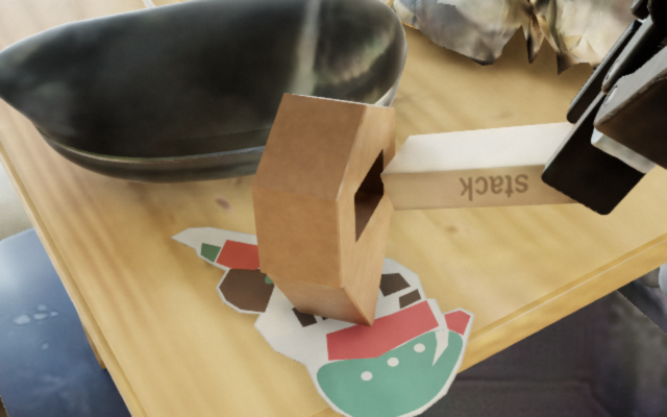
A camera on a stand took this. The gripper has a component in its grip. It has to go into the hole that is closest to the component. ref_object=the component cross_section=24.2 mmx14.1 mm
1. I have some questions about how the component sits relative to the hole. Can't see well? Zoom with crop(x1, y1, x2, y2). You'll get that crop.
crop(290, 20, 570, 300)
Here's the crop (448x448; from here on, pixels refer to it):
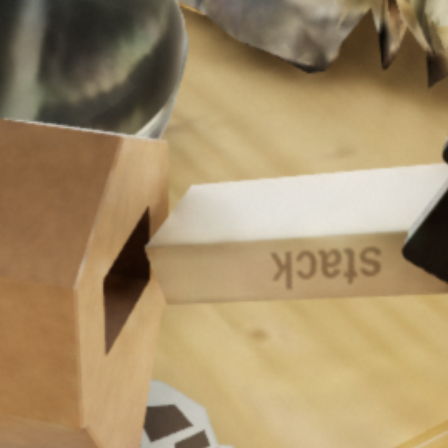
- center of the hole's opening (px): (127, 279)
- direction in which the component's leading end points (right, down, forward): [-0.82, 0.03, 0.57]
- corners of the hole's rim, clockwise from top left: (149, 204), (150, 279), (105, 358), (102, 280)
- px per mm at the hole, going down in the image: 5.0

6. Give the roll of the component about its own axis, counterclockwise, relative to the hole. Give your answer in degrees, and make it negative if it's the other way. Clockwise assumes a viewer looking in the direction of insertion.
2

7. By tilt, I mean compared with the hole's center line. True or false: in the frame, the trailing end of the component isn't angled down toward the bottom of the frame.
True

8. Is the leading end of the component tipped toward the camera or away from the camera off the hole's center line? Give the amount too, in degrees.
away, 17°
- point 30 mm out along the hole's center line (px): (274, 304)

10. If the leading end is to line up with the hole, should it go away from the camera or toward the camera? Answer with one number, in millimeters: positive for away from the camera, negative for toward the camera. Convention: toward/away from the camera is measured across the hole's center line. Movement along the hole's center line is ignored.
-12.2
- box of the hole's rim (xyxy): [102, 204, 150, 358]
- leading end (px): (178, 244)
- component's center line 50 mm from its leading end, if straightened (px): (423, 283)
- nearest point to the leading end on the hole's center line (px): (156, 284)
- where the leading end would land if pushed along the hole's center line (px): (150, 239)
